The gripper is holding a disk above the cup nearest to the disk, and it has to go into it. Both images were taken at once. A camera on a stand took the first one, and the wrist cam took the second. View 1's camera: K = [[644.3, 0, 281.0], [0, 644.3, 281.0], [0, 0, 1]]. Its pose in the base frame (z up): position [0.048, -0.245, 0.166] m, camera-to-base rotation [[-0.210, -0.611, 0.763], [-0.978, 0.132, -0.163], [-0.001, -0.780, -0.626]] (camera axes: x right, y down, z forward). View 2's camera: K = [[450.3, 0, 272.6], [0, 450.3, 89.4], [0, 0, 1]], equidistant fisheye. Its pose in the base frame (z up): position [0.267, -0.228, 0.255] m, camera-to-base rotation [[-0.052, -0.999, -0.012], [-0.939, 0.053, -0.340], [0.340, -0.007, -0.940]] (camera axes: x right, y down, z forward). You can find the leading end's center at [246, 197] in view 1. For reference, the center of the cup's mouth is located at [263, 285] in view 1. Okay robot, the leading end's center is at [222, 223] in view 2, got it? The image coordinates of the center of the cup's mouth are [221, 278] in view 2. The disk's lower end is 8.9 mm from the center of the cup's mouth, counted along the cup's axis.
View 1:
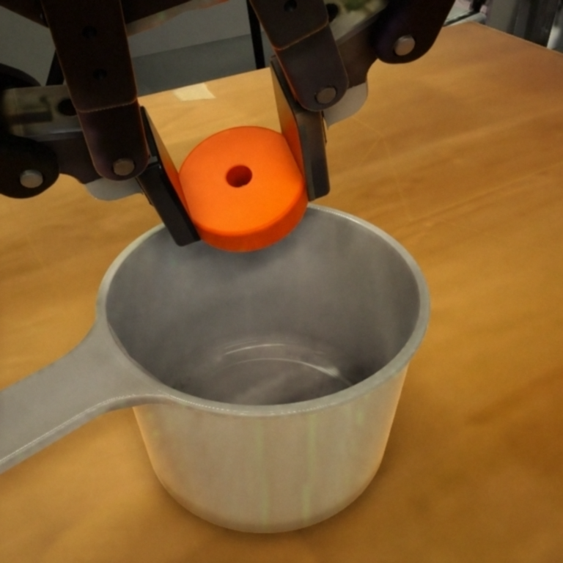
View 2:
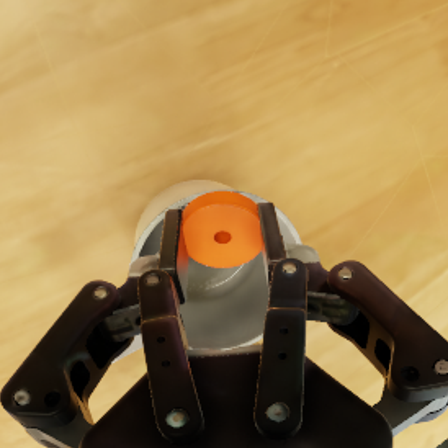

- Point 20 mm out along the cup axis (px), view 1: [262, 221]
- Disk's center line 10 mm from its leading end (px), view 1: [239, 177]
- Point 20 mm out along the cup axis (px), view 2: [232, 295]
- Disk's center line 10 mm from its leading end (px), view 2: [222, 238]
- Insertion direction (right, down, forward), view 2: [-0.34, 0.01, 0.94]
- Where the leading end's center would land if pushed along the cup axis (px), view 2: [217, 218]
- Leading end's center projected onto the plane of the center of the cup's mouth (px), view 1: [247, 222]

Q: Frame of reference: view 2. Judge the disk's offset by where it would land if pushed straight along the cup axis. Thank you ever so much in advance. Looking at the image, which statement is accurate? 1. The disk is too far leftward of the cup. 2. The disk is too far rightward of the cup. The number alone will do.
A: 1

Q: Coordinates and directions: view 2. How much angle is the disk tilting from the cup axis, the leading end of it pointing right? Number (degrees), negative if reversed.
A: 12

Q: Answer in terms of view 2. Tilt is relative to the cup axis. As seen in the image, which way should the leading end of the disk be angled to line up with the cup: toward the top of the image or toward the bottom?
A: bottom

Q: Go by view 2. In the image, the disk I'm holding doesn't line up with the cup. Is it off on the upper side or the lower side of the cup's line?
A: upper

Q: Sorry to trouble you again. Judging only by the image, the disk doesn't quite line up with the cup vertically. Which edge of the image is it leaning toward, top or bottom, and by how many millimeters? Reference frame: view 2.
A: Top, 30.1 mm

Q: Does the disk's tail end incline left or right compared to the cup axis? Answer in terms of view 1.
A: Left

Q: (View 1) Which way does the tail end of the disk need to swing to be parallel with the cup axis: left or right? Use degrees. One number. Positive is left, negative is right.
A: -9

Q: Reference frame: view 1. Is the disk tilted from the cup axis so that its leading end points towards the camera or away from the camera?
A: Away

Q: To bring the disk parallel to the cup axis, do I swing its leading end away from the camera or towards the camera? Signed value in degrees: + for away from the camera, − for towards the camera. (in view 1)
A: -25
